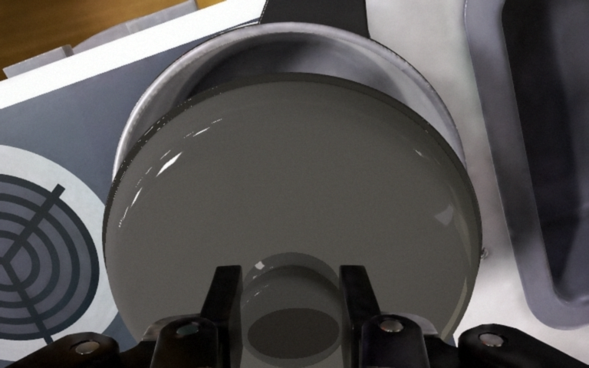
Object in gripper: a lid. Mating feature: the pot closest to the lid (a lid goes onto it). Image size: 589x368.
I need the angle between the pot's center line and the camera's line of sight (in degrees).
22°

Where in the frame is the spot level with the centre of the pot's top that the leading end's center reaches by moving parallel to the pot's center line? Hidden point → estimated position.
(291, 235)

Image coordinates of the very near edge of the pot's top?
(287, 21)

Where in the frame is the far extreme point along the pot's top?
(293, 357)

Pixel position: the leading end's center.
(292, 256)

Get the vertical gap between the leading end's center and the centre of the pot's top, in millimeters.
16 mm

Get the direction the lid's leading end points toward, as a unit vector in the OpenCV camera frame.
[0.00, -0.41, 0.91]

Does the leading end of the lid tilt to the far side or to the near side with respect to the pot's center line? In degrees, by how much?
near side, 5°

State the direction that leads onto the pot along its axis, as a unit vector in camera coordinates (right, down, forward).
[-0.01, -0.33, 0.94]

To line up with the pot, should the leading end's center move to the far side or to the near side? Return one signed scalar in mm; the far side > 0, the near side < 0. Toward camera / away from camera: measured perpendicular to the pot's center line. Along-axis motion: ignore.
-10

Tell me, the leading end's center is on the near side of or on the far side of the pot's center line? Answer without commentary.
far side

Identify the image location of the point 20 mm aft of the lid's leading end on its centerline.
(291, 293)

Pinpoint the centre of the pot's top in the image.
(290, 208)
